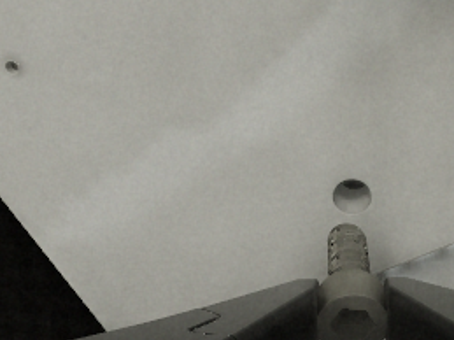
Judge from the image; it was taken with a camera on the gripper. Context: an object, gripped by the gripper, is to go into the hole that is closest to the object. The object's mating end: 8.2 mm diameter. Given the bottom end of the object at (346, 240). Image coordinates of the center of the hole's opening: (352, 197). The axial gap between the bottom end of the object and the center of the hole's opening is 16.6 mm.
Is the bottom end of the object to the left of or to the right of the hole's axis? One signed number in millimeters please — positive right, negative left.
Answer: 0
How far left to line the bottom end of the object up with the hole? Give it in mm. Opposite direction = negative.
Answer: 0
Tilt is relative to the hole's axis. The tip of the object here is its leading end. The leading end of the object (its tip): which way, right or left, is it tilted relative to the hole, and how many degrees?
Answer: Left, 4°
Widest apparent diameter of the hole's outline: 38 px
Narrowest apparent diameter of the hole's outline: 34 px
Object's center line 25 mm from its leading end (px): (351, 313)
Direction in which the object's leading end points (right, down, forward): [-0.08, -0.41, 0.91]
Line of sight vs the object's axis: 31°
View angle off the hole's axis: 27°
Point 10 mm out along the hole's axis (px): (350, 217)
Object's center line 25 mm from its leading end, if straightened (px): (341, 313)
